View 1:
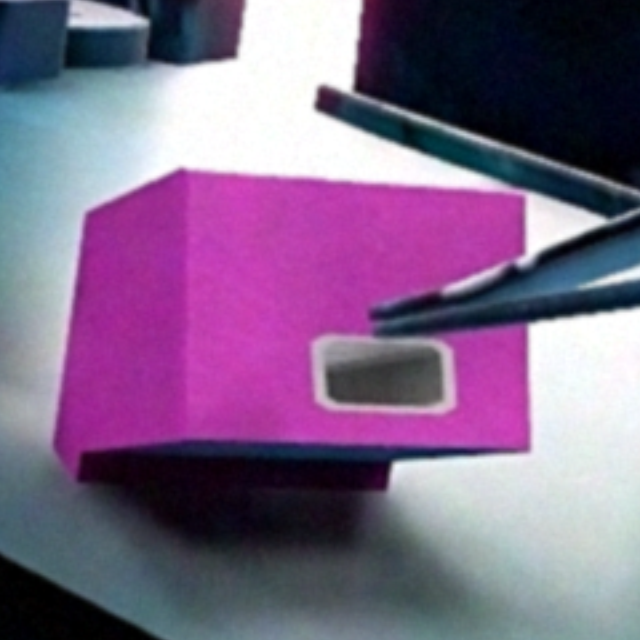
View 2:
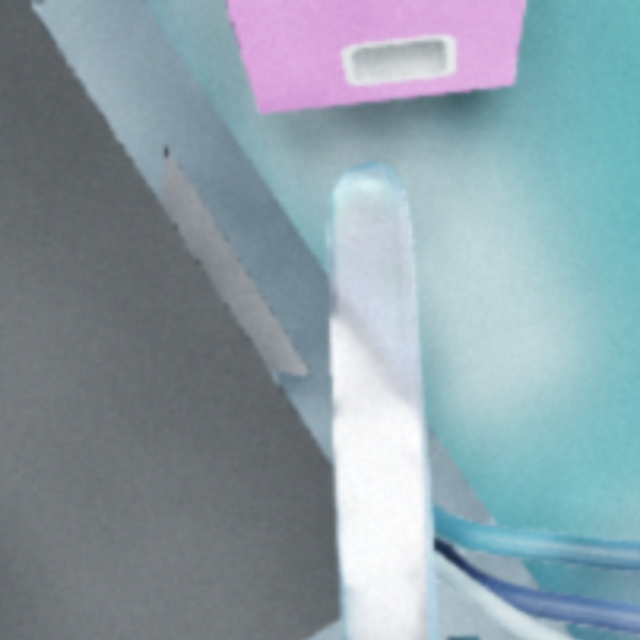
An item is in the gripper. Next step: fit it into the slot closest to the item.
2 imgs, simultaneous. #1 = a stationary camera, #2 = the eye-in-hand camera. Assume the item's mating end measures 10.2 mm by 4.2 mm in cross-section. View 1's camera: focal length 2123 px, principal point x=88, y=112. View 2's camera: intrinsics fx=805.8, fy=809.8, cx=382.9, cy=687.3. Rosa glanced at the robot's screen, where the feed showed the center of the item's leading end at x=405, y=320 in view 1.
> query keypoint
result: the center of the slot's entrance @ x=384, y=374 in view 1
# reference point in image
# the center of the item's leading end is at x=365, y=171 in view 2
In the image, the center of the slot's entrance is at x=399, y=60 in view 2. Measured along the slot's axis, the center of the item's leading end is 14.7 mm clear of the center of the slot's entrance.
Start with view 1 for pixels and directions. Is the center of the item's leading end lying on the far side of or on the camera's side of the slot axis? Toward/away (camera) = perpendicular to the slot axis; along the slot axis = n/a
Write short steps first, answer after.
View 1: leading end at x=405, y=320, slot at x=384, y=374
View 2: leading end at x=365, y=171, slot at x=399, y=60
Let g be the gap along the axis, d the offset away from view 1's camera, and s the offset downward in view 1
s ≈ -4.1 mm
In view 1 it looks 2.4 mm out along the axis: 0.43 g + 0.9 d + 0.02 s = 2.4
In view 2 it looks 9.8 mm out along the axis: 0.8 g - 0.11 d + 0.59 s = 9.8
Solving: g = 14.7 mm, d = -4.3 mm
Answer: camera's side

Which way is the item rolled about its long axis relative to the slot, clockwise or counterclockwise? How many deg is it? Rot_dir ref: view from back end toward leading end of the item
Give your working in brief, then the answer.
Across its leading end, its midline runs from x=402, y=300 to x=409, y=339
Matched to the slot, that would run from x=405, y=300 to x=406, y=339
So it's rolled about 9° counterclockwise
Answer: 9 deg counterclockwise

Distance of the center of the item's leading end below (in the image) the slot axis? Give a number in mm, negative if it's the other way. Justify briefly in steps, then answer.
Leading end at x=405, y=320, slot at x=384, y=374
Gap along the axis ≈ 14.7 mm
Pushed straight in, it lands at x=332, y=335
Its miss has a component of 47.5 px up in the image
Scale that way ≈ 11.6 px/mm
Offset = 47.5 / 11.6 = 4.1 mm
Answer: -4.1

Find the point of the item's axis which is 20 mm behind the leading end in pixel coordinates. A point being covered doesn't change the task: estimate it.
x=525, y=291

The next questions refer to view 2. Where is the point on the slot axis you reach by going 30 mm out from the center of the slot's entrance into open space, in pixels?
x=416, y=311

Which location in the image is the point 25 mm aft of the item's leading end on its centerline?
x=377, y=385

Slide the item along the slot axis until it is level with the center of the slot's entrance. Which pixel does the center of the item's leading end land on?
x=356, y=45
